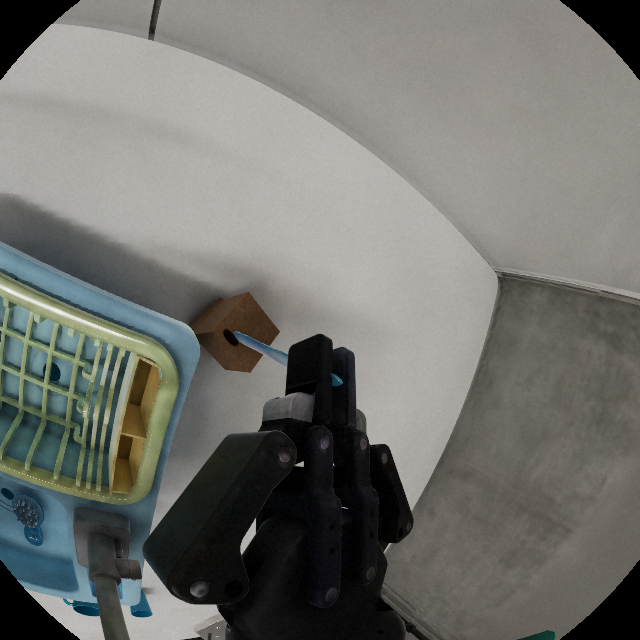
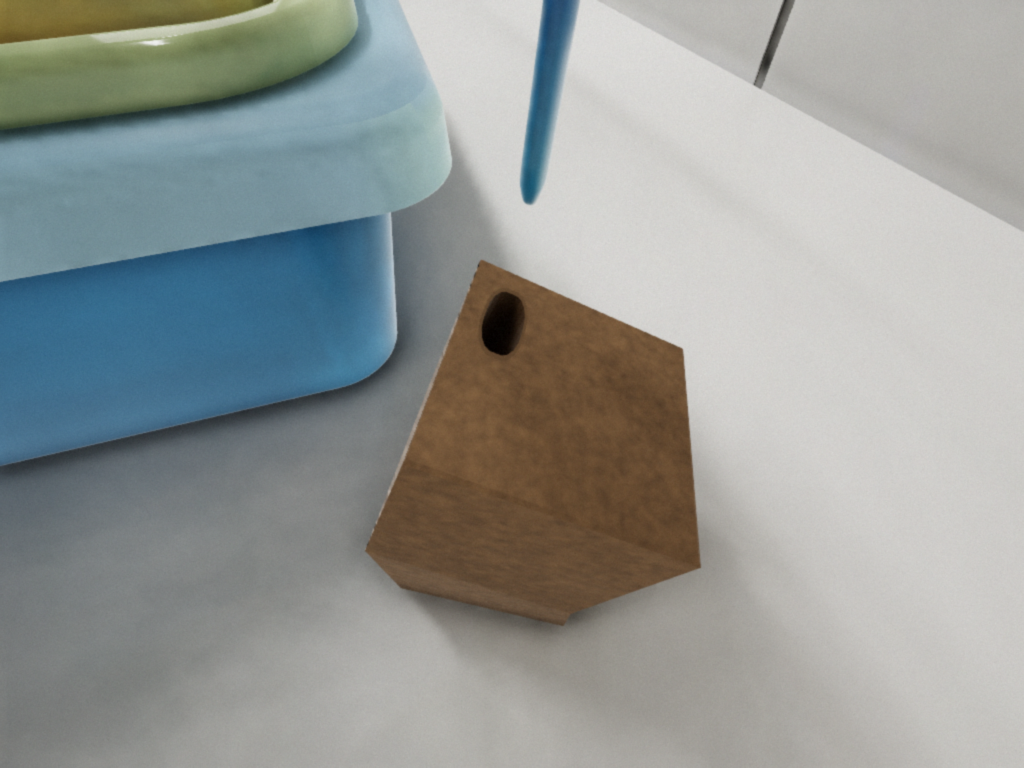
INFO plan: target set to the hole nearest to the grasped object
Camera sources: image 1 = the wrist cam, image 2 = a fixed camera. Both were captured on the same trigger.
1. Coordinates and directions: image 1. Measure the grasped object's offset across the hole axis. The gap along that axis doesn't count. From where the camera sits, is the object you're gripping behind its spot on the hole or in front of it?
In front
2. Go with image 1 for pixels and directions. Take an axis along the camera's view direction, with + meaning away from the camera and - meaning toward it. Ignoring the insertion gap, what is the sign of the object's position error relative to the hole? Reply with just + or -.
-
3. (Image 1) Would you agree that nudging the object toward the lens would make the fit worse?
Yes
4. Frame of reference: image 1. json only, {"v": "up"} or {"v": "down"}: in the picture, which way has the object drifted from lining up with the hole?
{"v": "up"}
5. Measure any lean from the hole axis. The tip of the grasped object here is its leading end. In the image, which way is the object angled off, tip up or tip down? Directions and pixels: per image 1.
Tip up
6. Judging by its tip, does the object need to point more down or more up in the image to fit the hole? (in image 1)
down
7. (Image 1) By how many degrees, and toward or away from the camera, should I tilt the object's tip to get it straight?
7 degrees, toward the camera.
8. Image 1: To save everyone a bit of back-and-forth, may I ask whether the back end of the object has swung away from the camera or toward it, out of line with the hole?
Toward
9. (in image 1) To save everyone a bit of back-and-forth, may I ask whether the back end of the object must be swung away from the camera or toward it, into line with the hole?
Away
